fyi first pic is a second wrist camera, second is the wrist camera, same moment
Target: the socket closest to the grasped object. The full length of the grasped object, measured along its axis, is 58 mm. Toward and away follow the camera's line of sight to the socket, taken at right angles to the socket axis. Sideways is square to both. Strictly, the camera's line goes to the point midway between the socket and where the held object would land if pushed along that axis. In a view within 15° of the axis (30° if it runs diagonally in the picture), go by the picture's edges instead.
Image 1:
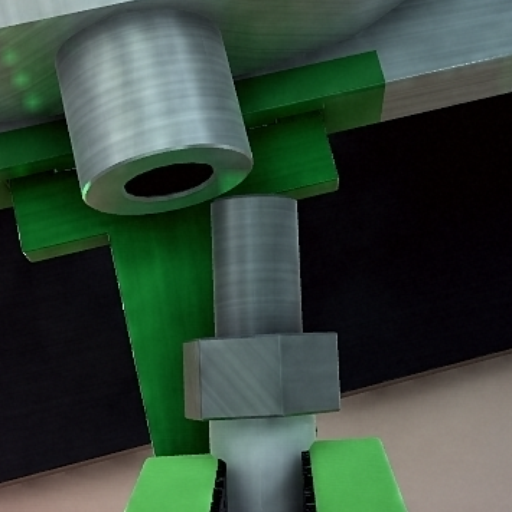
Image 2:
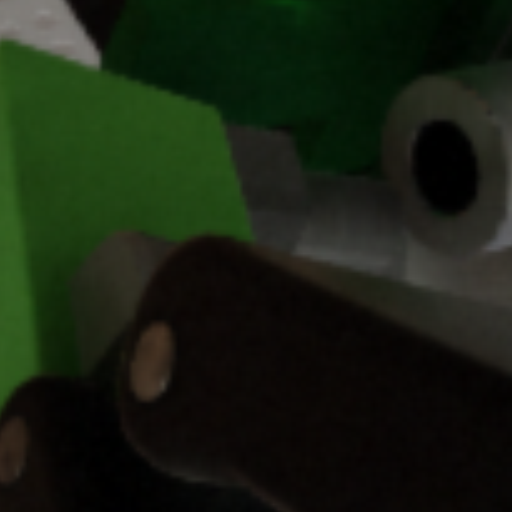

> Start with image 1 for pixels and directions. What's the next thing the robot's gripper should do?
Swing the grasped object's rear end 11 degrees right and 10 degrees closer to the camera, pivoting on its leading end. Shift the grasped object 0.9 cm left and 0.1 cm closer to the camera. Then push it straight in.
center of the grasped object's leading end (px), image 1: [253, 199]
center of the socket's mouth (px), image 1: [169, 181]
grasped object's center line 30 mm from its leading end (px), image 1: [263, 459]
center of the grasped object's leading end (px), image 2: [376, 225]
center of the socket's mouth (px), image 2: [442, 167]
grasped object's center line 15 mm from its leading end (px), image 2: [264, 211]
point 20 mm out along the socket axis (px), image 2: [291, 196]
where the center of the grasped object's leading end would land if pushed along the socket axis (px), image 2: [406, 219]
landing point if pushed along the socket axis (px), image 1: [245, 166]
